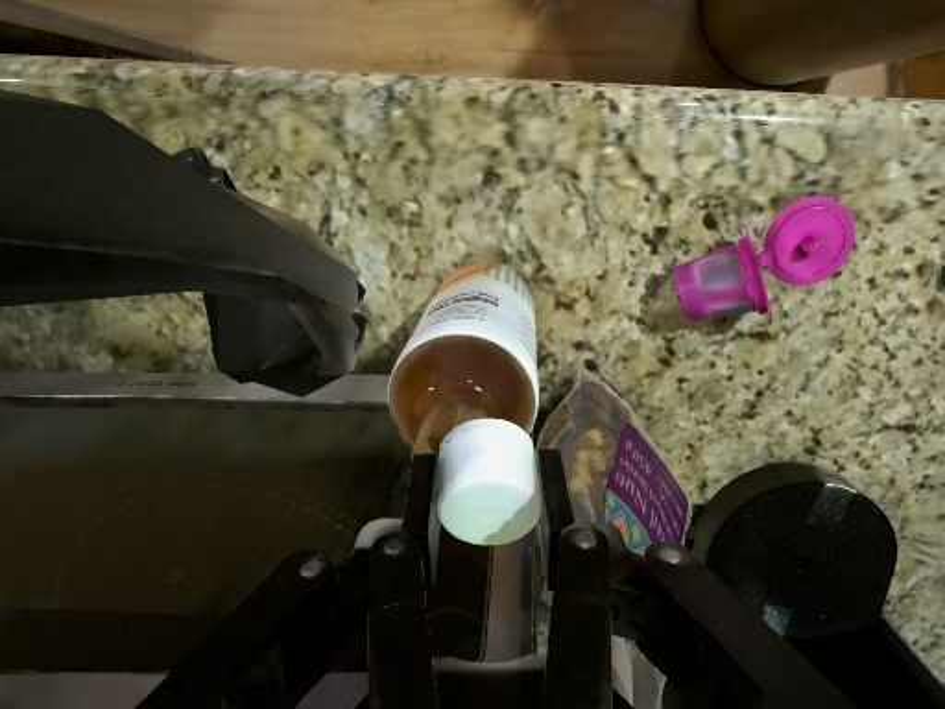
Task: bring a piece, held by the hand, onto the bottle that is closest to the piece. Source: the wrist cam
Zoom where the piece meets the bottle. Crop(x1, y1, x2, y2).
crop(380, 300, 620, 540)
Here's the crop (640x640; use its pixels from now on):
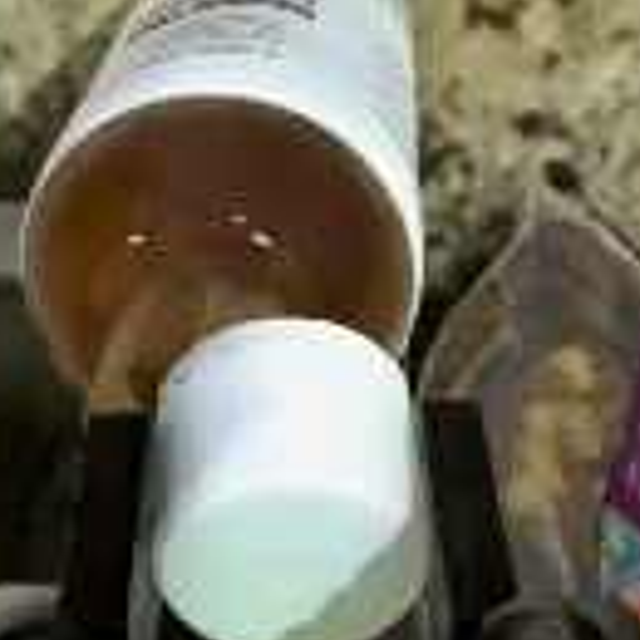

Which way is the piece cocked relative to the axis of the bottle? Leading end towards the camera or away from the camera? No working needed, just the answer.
towards

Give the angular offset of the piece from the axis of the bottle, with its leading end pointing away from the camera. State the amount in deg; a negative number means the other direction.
-17.5

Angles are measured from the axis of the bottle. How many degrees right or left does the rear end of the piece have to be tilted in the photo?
6.3° left.

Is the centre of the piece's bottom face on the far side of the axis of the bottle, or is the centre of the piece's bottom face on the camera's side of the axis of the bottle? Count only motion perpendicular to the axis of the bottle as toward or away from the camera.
camera's side

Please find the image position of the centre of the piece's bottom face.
(283, 411)

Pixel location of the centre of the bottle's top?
(181, 438)

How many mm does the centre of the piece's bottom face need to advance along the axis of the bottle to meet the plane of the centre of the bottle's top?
9.0 mm

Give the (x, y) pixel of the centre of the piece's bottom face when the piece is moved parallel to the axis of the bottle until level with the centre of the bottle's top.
(287, 377)
